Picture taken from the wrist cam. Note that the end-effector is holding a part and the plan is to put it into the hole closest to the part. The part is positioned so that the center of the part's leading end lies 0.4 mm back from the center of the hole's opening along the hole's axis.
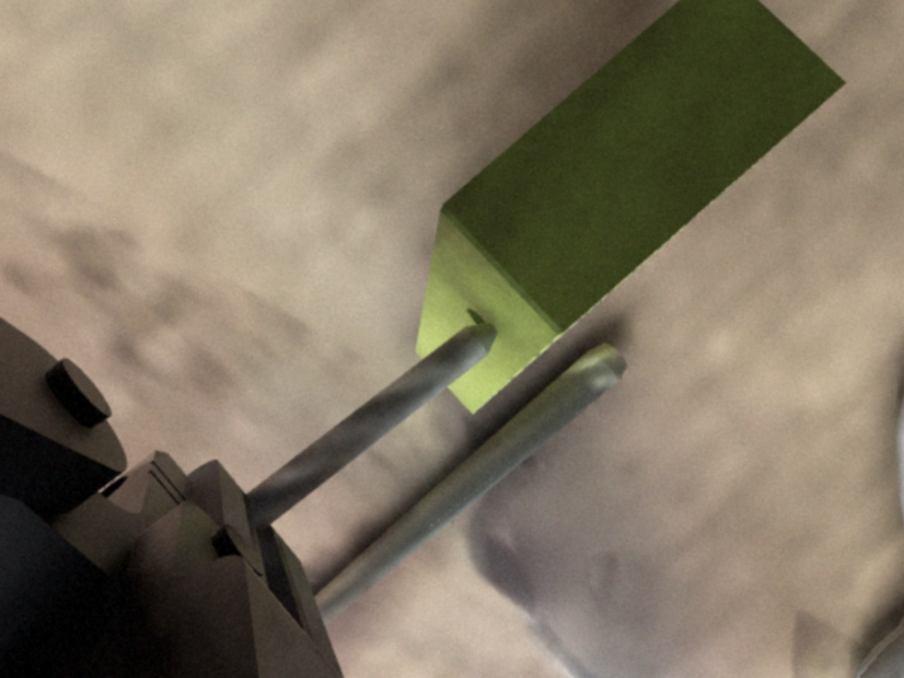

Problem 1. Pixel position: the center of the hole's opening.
[480, 322]

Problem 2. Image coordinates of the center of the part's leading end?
[493, 328]

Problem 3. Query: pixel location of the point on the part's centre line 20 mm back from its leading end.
[377, 417]

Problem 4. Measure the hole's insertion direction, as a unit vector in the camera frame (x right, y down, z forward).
[0.75, -0.66, 0.05]

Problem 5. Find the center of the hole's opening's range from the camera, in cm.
11.7 cm

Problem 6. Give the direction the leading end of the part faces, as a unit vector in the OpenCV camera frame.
[0.79, -0.61, 0.06]

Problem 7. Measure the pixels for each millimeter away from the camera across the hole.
1.5

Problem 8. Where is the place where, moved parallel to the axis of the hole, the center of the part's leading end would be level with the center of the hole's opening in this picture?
[495, 326]

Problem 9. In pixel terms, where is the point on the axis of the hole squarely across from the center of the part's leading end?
[478, 324]

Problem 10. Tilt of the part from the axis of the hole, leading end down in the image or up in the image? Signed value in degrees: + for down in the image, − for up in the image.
+3.6

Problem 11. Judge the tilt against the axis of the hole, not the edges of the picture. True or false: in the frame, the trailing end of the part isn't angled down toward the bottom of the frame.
True

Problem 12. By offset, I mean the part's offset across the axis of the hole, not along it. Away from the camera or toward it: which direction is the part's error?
Toward the camera.

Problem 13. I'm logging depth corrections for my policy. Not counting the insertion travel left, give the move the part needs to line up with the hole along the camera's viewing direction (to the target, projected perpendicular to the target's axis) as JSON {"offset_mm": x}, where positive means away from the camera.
{"offset_mm": 5.8}
